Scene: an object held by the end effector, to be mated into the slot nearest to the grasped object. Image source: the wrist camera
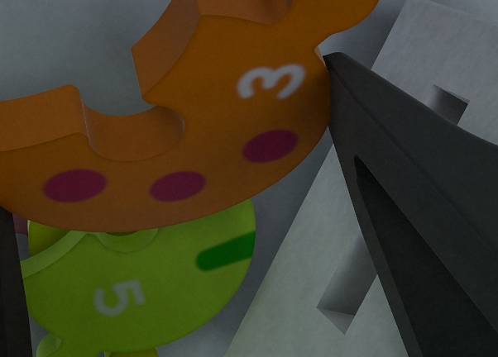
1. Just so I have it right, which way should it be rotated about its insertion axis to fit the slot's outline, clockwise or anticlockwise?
Anticlockwise
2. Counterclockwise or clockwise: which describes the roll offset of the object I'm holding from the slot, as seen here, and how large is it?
Clockwise, 32°.
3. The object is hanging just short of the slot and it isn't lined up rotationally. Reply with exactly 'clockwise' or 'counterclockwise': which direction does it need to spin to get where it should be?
counterclockwise
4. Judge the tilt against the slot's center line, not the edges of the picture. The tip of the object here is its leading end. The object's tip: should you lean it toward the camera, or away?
toward
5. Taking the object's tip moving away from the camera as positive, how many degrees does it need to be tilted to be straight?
-11°
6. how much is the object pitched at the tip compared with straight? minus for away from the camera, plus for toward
-11°
